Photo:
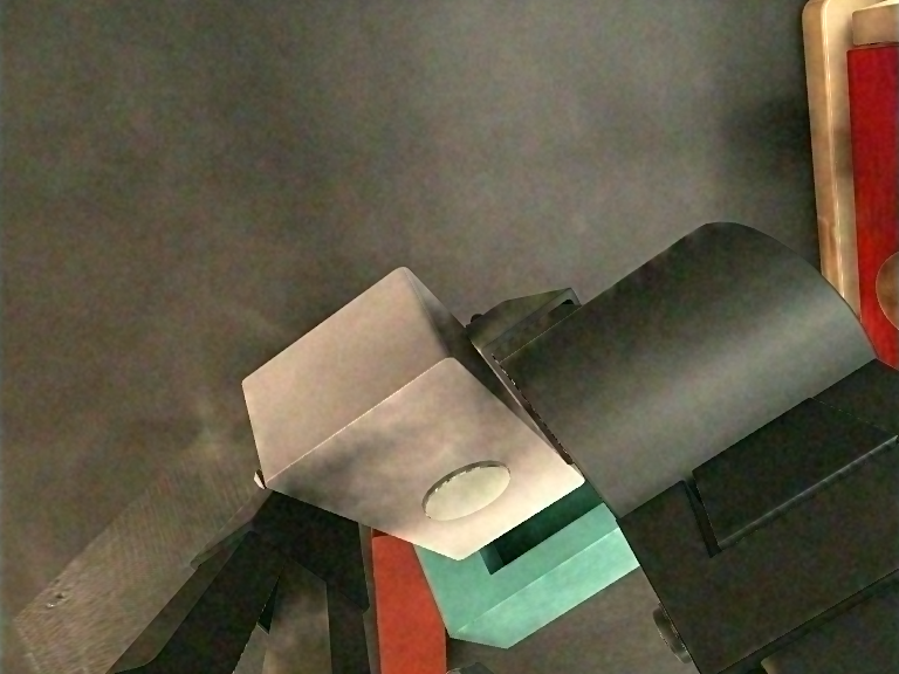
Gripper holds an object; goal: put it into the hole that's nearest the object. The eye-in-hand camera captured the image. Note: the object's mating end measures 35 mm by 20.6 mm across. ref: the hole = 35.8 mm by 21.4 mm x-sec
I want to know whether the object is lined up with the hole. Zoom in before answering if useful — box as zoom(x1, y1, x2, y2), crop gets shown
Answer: zoom(210, 164, 720, 674)
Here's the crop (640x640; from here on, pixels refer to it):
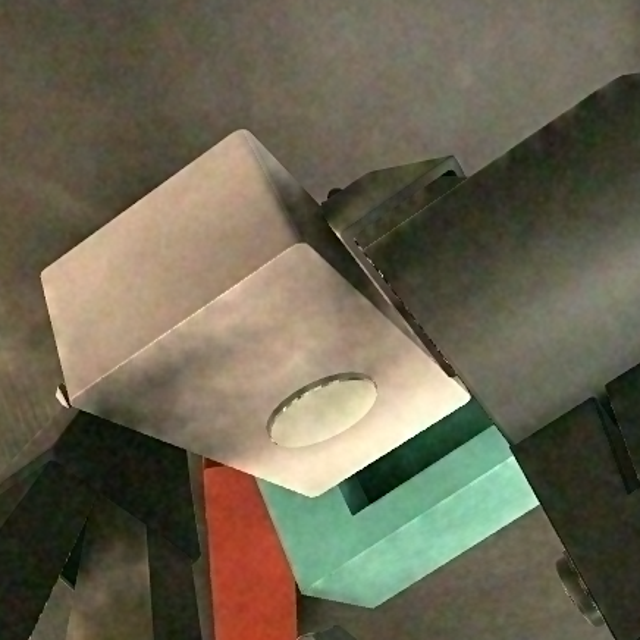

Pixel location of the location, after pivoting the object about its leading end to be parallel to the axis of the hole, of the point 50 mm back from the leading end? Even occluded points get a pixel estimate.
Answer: [233, 305]

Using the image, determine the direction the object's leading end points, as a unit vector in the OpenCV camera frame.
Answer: [0.45, 0.44, 0.78]

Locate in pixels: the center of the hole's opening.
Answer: [399, 425]

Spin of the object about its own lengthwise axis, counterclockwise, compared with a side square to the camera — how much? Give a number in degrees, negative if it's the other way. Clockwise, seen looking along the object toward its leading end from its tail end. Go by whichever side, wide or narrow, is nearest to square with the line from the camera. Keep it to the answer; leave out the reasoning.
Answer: -26.9

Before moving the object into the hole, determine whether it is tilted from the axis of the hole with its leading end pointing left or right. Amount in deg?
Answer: right, 0.3°

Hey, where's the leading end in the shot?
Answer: [368, 402]

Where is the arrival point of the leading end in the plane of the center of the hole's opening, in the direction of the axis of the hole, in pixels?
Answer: [408, 430]

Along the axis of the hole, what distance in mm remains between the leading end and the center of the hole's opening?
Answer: 22.1 mm

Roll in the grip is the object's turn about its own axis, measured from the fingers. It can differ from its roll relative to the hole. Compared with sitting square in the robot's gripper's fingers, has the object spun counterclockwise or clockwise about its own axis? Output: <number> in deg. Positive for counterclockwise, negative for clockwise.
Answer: -2.2

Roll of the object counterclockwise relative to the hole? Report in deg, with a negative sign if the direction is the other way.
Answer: -1.4

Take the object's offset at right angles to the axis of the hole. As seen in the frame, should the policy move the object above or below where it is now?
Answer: Above

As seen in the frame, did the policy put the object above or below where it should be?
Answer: Below
